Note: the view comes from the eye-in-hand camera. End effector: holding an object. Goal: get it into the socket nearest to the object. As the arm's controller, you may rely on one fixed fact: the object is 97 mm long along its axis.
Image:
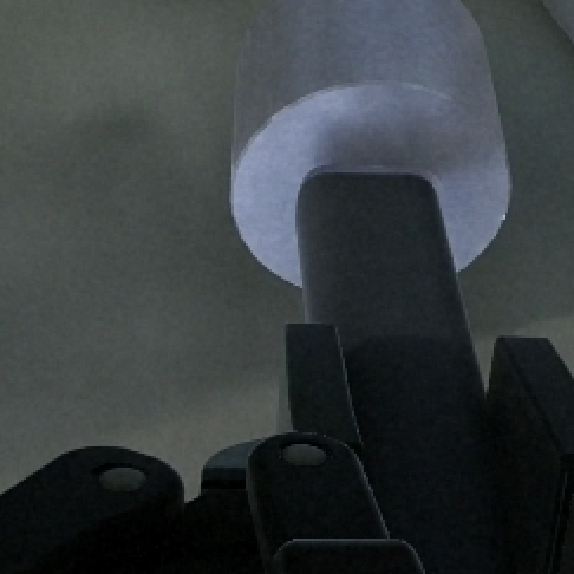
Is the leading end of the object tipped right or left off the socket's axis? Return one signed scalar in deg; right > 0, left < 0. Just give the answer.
-4

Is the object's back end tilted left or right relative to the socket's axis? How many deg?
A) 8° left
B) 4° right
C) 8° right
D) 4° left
B

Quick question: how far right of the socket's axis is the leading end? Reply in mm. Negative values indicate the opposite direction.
-1.2

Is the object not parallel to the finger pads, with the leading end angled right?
No

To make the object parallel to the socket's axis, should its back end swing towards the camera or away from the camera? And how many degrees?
1° away

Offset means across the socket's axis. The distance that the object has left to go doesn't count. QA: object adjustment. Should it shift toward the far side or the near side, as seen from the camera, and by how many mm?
Far side, 10.6 mm

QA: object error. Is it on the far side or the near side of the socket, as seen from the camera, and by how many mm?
Near side, 10.6 mm

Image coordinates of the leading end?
(362, 193)

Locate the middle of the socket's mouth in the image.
(370, 201)

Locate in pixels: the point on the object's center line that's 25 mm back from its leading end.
(380, 290)

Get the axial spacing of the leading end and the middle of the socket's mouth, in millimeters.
10.5

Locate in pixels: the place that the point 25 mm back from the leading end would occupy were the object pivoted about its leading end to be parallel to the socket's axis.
(369, 293)

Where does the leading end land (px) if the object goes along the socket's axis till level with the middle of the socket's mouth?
(360, 155)
